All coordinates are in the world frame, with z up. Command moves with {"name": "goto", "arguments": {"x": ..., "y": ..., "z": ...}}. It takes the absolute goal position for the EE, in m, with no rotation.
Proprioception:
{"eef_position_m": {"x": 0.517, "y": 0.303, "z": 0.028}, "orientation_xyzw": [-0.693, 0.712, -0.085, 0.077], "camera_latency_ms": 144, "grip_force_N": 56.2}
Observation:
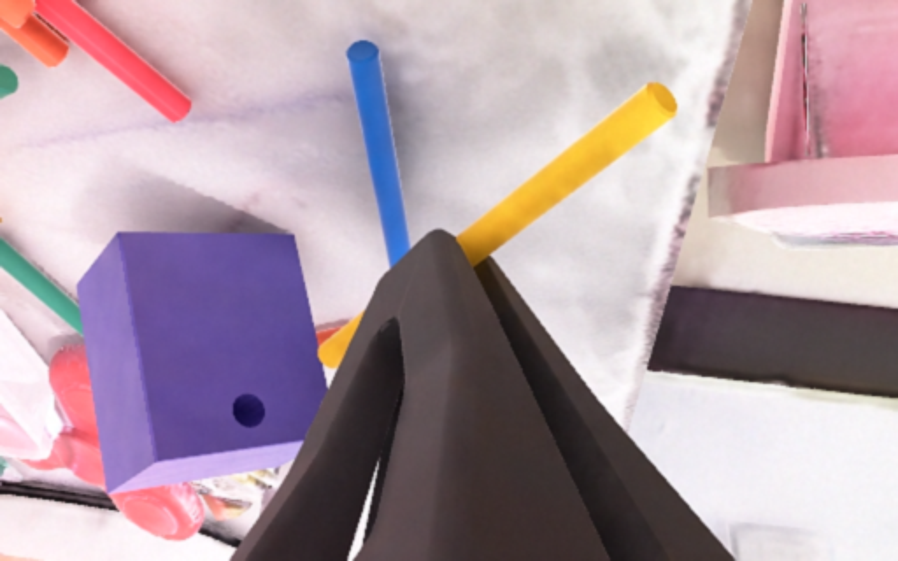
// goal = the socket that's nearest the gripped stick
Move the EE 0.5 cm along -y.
{"name": "goto", "arguments": {"x": 0.517, "y": 0.298, "z": 0.028}}
